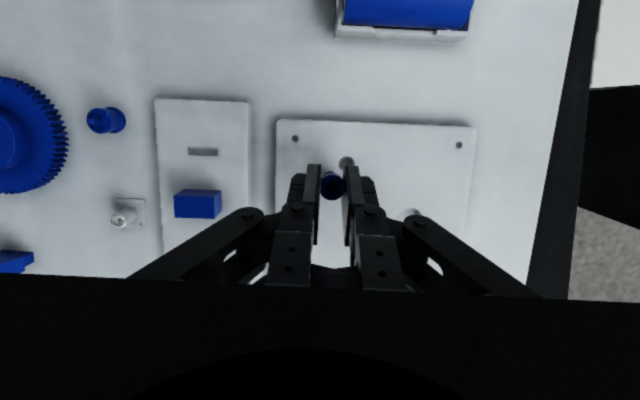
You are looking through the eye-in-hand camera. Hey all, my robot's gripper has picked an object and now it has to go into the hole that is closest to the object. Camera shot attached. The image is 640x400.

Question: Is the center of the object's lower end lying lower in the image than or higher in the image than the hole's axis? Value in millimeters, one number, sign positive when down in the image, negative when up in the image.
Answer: 7.2
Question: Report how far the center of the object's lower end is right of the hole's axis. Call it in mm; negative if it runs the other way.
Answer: -9.2
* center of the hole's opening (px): (346, 164)
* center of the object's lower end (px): (330, 178)
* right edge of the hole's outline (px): (354, 164)
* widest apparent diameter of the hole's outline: 16 px
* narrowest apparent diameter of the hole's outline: 16 px
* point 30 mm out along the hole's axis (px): (351, 173)
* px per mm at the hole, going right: 1.8
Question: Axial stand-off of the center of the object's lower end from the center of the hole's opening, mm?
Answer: Can't tell exactly from nearly end-on: about 0 to 20 mm. A side view would help.
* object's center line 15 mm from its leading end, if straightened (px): (331, 183)
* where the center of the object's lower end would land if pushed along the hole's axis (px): (330, 177)
